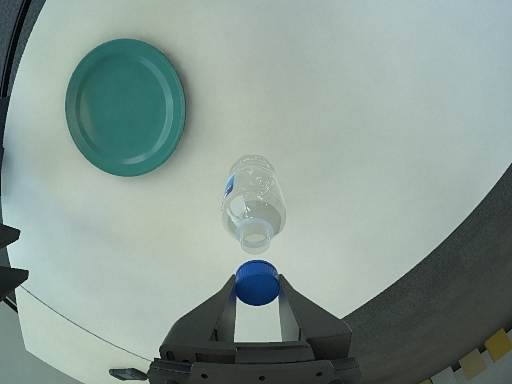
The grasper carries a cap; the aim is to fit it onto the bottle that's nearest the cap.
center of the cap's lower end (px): (256, 277)
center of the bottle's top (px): (255, 243)
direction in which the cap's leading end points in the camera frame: [-0.03, -0.28, 0.96]
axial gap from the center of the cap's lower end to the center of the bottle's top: 32.7 mm
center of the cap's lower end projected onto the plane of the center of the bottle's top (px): (255, 246)
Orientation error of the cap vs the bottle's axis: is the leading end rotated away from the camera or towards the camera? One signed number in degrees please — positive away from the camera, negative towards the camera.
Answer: 12
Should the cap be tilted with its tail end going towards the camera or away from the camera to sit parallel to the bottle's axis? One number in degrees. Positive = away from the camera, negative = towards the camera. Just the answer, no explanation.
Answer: 12
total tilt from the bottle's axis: 12°
